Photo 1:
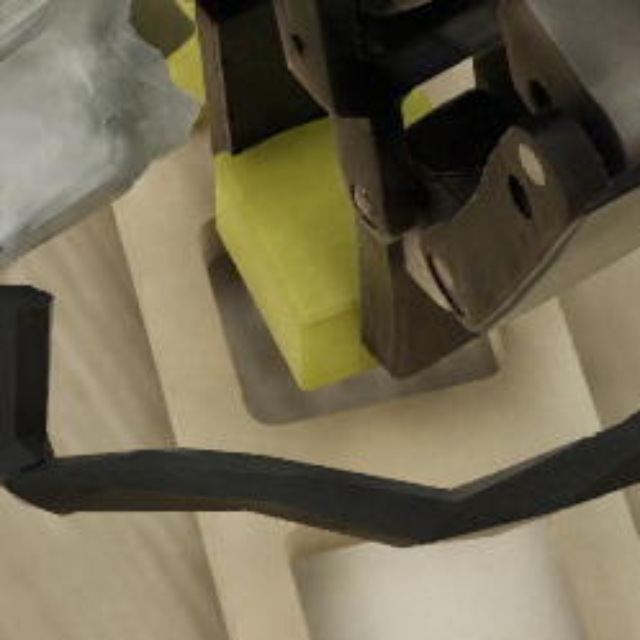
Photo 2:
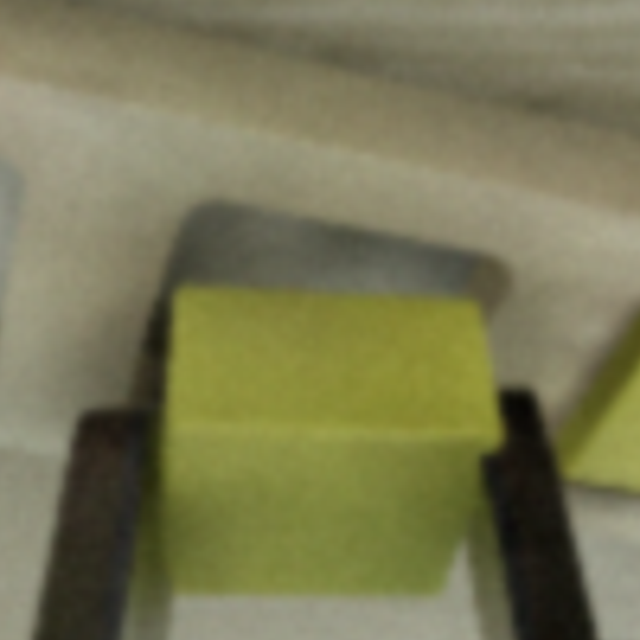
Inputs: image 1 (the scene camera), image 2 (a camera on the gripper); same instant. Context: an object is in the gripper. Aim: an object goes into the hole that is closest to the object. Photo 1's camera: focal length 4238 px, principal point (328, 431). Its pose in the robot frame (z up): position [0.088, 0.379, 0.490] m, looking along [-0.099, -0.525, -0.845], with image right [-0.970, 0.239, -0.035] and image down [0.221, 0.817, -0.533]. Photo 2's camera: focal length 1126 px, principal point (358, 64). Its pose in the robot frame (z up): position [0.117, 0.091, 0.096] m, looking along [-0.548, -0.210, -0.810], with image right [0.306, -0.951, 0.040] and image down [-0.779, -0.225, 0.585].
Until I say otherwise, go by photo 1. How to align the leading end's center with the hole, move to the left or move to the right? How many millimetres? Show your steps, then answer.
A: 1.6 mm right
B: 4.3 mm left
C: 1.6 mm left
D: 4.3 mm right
Leading end at (361, 275), hole at (350, 295)
Gap along the axis ≈ 3.2 mm
Pushed straight in, it lands at (362, 289)
Its miss has a component of 12.1 px to the right
Scale that way ≈ 7.37 px/mm
Offset = 12.1 / 7.37 = 1.6 mm
Final answer: C
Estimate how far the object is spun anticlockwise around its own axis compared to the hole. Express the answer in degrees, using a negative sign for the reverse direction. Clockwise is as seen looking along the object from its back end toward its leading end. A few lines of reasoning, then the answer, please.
Across its leading end, its midline runs from (257, 311) to (464, 240)
Matched to the hole, that would run from (252, 297) to (470, 254)
So it's rolled about 10° anticlockwise
Final answer: 10
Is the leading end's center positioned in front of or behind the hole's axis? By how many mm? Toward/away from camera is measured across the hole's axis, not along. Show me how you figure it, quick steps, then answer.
Photo 1: leading end at (361, 275), hole at (350, 295)
Photo 2: leading end at (312, 379), hole at (312, 344)
Let g be the gap along the axis, d the offset away from photo 1's camera, and s the offset to the right in photo 1
s ≈ 1.6 mm
In photo 1 it looks 2.6 mm out along the axis: 0.56 g + 0.83 d = 2.6
In photo 2 it looks 0.0 mm across the axis (right is positive): 0.88 d - 0.47 s = 0.0
Solving: g = 3.4 mm, d = 0.9 mm
Final answer: 0.9 mm behind
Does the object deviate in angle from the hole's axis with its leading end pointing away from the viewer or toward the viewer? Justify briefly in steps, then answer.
If it were straight, the object would be seen about 34° from end-on
It's seen about 37° from end-on
Its back end leans 37 - 34 = 3° away from the viewer, so its leading end points toward the viewer
Final answer: toward
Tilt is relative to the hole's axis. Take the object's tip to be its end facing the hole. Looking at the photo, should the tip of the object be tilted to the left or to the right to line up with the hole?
To the right.
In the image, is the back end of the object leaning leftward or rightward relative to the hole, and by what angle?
Rightward, 2°
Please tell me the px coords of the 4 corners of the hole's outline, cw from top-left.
(192, 220), (446, 164), (513, 372), (251, 431)
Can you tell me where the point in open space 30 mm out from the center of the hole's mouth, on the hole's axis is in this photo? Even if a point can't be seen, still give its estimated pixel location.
(343, 165)
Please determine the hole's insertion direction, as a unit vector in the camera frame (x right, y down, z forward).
[0.04, 0.53, 0.85]
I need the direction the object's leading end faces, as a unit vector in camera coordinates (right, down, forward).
[0.00, 0.57, 0.82]
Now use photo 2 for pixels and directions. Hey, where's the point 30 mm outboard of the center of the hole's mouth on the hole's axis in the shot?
(314, 613)
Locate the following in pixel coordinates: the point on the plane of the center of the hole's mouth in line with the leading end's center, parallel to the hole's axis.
(312, 355)
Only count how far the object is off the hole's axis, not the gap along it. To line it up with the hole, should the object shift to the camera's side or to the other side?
the camera's side
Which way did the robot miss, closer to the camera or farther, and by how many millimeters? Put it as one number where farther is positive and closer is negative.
+1.9 mm
